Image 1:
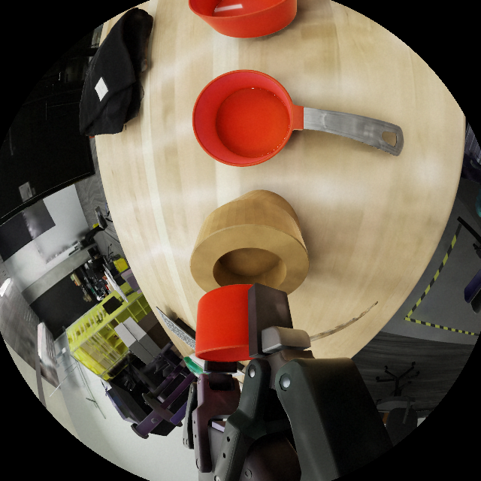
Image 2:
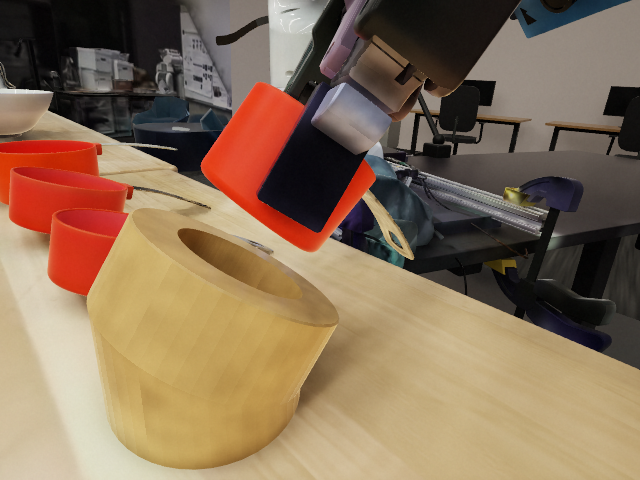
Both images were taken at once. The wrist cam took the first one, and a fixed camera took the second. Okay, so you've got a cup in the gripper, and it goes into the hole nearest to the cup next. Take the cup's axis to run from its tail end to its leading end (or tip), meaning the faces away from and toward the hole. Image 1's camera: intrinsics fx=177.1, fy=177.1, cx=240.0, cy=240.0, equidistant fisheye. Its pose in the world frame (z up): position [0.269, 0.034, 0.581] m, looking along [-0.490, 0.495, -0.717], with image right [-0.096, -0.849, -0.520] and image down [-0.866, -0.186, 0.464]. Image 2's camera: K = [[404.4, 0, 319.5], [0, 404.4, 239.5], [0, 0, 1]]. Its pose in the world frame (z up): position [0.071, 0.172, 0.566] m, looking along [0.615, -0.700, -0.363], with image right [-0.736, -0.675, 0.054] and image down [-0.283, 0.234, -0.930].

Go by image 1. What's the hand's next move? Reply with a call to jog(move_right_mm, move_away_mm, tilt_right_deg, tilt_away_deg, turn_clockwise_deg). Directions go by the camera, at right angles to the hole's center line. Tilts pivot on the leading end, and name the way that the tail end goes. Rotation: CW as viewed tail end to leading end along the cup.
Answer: jog(8.5, -4.4, -8, -4, 0)
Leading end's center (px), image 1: [236, 302]
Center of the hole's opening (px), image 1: [249, 275]
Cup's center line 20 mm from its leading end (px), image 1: [239, 331]
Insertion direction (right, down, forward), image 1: [0.03, -0.63, 0.77]
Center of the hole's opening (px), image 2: [242, 262]
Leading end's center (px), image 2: [256, 213]
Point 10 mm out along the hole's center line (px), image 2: [255, 239]
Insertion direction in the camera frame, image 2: [-0.49, 0.87, 0.08]
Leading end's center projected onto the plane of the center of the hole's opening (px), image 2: [230, 261]
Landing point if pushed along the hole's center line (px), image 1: [237, 278]
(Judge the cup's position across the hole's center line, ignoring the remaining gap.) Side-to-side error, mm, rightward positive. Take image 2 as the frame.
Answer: -4.1 mm
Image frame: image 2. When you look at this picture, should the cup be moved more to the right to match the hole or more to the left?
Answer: right
